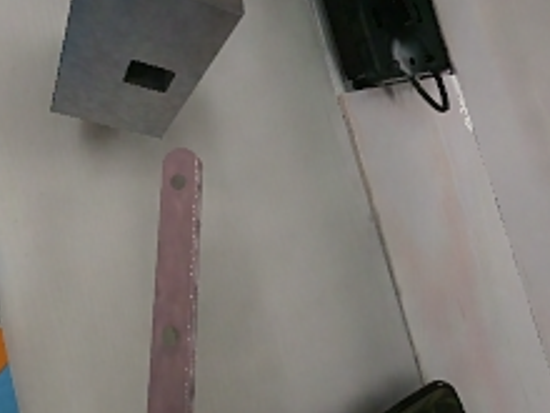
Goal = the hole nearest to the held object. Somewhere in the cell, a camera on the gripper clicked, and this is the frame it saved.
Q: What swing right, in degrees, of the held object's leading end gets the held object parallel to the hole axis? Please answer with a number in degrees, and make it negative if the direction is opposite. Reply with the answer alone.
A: -1
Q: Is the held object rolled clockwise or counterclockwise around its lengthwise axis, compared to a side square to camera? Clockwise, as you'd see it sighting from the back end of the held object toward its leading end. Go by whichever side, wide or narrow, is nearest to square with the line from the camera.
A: counterclockwise
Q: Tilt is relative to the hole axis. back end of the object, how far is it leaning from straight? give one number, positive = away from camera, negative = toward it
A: +15°
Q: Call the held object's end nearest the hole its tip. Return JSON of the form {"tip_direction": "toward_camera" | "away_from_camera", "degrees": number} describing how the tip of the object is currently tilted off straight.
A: {"tip_direction": "toward_camera", "degrees": 15}
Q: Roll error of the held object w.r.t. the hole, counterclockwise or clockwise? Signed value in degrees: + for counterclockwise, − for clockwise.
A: 42
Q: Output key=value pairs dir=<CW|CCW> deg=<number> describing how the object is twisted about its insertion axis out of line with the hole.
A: dir=CCW deg=42
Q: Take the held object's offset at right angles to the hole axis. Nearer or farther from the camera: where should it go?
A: nearer
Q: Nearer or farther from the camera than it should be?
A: farther
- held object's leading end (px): [183, 150]
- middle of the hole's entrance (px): [149, 77]
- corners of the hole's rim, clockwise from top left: [131, 58], [177, 72], [165, 93], [122, 81]
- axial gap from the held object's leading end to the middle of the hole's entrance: 25.6 mm
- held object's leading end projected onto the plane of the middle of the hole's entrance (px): [184, 95]
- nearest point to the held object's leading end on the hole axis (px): [144, 134]
